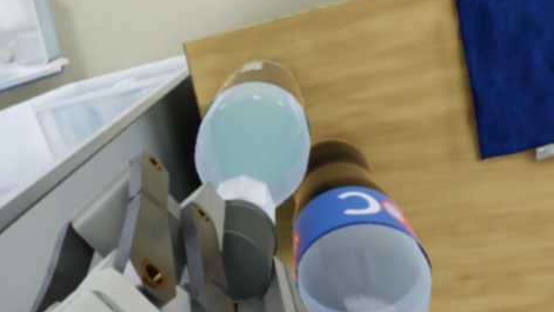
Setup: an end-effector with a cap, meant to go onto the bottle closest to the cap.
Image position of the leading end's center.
(235, 238)

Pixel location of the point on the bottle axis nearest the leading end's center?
(239, 229)

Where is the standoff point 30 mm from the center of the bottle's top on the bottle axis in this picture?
(233, 263)

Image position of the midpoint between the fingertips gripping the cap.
(231, 242)

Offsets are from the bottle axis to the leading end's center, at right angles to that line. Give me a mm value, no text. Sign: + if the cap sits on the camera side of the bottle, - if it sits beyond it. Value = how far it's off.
-5.0

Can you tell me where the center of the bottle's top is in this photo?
(239, 225)

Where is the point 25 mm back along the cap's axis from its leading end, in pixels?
(226, 267)

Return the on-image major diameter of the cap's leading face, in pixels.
84 px

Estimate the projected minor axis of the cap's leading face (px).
73 px

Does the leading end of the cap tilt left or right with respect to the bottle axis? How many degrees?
Right, 4°

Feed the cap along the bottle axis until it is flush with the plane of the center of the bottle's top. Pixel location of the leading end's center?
(236, 234)

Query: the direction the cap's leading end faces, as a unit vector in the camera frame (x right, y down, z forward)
[0.22, -0.40, 0.89]
